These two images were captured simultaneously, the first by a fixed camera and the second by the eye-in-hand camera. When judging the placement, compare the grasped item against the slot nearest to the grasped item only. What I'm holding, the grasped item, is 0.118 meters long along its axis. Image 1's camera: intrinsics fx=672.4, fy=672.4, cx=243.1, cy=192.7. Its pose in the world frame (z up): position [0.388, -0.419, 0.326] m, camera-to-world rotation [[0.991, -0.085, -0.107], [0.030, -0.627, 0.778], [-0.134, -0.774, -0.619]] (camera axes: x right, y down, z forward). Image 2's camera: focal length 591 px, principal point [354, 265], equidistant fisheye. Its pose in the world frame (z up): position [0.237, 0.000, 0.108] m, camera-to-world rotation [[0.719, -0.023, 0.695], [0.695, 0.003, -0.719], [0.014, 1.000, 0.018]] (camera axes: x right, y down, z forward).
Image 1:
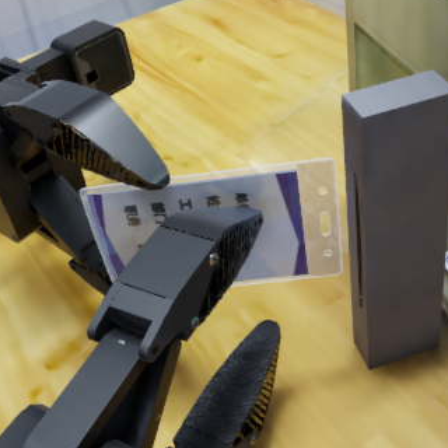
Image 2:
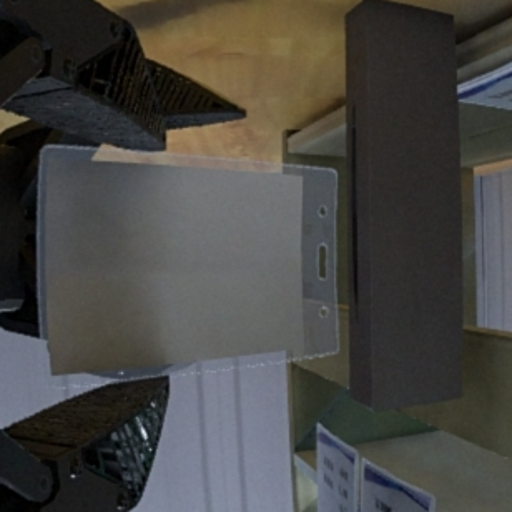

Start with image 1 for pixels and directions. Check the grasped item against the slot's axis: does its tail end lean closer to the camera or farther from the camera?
Farther
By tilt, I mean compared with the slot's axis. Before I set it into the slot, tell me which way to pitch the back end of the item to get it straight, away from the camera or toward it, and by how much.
Toward the camera by 11°
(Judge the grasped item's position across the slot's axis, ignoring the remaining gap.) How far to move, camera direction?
12.7 mm away from the camera.
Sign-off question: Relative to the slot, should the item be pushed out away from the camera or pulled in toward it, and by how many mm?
Out away from the camera, 12.7 mm
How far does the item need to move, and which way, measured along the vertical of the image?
15.3 mm toward the bottom
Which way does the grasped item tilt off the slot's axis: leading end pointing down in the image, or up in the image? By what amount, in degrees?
Down, 11°
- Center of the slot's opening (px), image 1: [359, 248]
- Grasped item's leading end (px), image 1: [339, 221]
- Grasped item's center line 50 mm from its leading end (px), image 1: [236, 232]
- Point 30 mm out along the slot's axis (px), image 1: [302, 265]
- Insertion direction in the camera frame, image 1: [0.95, -0.28, 0.14]
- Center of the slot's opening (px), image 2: [354, 213]
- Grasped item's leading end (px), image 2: [337, 261]
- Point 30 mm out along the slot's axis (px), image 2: [285, 212]
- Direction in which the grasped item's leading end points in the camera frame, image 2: [0.75, -0.02, 0.66]
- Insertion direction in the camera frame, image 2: [0.90, -0.02, 0.43]
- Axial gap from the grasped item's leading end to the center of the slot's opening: 8.8 mm
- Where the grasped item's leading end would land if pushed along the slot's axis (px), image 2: [356, 261]
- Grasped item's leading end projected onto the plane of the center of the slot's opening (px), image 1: [356, 215]
